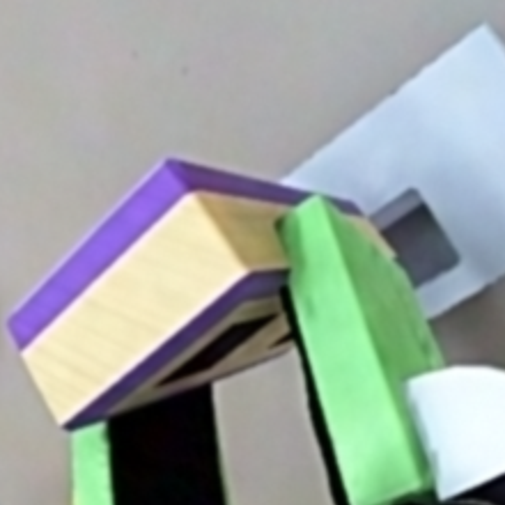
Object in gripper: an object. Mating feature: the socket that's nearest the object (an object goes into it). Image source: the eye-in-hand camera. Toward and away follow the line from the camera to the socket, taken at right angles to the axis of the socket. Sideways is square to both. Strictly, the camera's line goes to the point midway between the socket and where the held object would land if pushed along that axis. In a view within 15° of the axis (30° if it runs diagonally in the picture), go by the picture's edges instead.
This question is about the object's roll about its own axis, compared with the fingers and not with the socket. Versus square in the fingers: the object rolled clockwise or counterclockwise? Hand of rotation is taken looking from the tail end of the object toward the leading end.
Counterclockwise
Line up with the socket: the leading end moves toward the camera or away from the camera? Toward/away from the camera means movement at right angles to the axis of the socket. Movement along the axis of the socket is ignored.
Toward
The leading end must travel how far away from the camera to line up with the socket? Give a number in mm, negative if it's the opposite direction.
-6.6
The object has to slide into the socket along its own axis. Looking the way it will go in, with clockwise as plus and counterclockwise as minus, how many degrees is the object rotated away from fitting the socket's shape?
-8°
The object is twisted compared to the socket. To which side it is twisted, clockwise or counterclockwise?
Counterclockwise
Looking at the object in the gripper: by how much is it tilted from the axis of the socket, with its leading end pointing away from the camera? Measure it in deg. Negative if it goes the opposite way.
11
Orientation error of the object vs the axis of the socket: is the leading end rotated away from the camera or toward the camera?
Away
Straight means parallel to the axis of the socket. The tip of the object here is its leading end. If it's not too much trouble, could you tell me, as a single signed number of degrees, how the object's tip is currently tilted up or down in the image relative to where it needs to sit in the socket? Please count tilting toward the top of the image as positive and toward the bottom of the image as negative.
-4°
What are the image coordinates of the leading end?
(316, 279)
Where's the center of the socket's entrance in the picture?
(373, 266)
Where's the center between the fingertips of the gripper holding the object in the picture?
(232, 298)
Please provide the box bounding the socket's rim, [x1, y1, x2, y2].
[293, 184, 463, 338]
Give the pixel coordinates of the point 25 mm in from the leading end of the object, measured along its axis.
(262, 287)
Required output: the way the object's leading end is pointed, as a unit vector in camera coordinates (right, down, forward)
[0.34, 0.17, 0.92]
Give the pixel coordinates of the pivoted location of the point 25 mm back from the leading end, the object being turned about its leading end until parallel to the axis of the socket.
(243, 308)
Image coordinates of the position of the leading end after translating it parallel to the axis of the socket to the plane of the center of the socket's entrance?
(344, 268)
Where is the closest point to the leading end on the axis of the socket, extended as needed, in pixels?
(347, 277)
